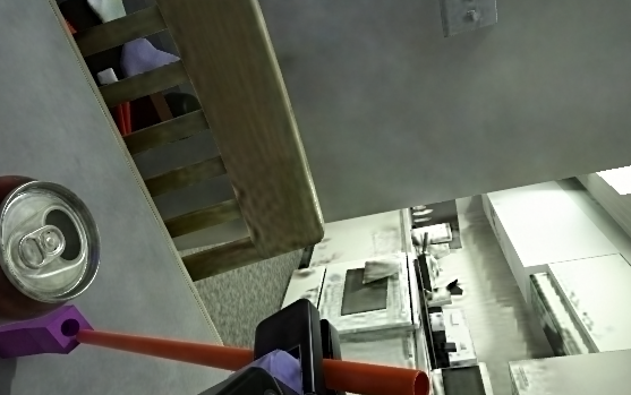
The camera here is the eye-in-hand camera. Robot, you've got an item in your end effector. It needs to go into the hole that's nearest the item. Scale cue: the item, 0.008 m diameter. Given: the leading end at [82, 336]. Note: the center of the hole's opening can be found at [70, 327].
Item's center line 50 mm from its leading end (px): [116, 341]
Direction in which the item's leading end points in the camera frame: [-0.71, 0.11, 0.69]
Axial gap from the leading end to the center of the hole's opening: 4.0 mm
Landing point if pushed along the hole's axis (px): [79, 336]
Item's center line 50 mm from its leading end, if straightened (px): [125, 335]
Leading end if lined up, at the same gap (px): [73, 327]
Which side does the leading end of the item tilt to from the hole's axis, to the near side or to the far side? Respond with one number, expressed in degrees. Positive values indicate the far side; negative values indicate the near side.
+5
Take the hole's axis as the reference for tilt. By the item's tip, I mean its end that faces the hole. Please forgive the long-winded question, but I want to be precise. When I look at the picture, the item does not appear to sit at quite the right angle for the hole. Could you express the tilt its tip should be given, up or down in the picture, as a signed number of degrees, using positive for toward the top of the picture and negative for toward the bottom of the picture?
-3°
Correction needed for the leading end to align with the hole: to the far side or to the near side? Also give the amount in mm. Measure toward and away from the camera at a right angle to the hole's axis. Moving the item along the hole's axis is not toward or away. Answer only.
Near side, 5.9 mm
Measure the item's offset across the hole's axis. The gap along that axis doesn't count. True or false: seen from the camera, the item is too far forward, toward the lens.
False
